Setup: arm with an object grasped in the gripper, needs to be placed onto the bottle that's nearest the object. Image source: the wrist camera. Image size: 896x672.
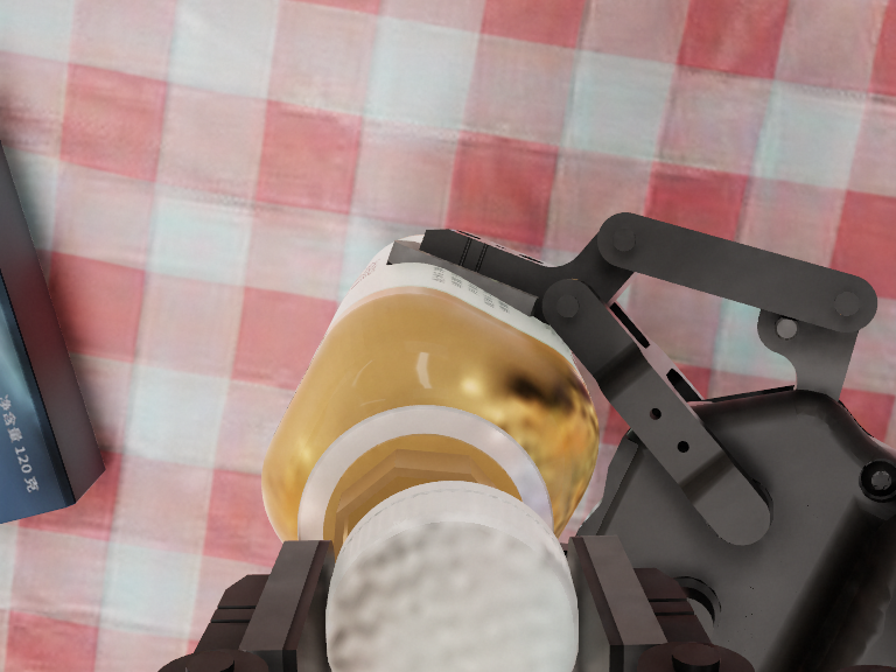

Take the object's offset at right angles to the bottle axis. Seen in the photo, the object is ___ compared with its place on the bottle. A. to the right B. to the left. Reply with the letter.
A
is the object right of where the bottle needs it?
yes
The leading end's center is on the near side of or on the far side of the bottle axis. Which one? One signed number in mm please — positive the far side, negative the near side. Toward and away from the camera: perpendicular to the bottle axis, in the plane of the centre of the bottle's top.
2.8
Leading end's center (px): (451, 594)
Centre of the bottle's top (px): (423, 557)
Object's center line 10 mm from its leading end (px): (452, 625)
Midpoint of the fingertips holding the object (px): (452, 618)
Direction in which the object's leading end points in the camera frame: [0.00, -0.19, 0.98]
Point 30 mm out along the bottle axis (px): (417, 650)
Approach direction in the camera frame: [0.00, -0.19, 0.98]
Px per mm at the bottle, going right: 6.5
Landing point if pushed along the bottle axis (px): (451, 575)
